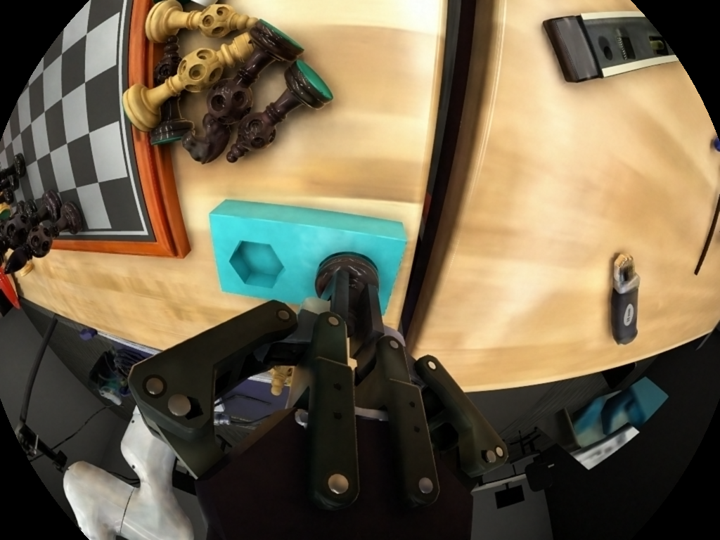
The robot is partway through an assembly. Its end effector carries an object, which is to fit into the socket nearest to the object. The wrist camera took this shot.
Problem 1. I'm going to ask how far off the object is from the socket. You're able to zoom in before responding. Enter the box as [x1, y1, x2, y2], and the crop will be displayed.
[290, 190, 420, 320]
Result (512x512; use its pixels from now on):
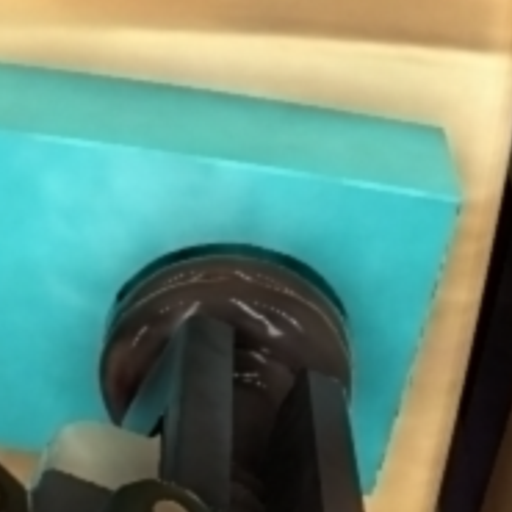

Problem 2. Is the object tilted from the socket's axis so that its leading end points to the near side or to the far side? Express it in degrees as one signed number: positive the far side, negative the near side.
-3

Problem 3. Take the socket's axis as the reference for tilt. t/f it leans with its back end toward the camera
false

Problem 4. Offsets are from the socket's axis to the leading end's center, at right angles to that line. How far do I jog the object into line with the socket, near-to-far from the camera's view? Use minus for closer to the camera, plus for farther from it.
+5 mm

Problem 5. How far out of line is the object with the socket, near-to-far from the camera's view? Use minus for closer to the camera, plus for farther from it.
-5 mm

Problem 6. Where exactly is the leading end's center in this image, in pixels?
[228, 351]

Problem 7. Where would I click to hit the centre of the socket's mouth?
[228, 350]

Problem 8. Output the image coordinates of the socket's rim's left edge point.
[101, 338]

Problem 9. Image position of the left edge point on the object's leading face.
[106, 339]

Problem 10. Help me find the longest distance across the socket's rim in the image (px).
250 px

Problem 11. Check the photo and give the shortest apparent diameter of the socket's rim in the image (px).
201 px

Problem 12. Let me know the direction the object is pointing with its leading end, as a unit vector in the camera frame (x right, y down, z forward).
[0.03, -0.63, 0.78]

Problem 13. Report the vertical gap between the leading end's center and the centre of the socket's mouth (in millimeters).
7 mm

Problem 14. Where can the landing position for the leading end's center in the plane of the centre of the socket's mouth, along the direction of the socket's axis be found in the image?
[231, 324]
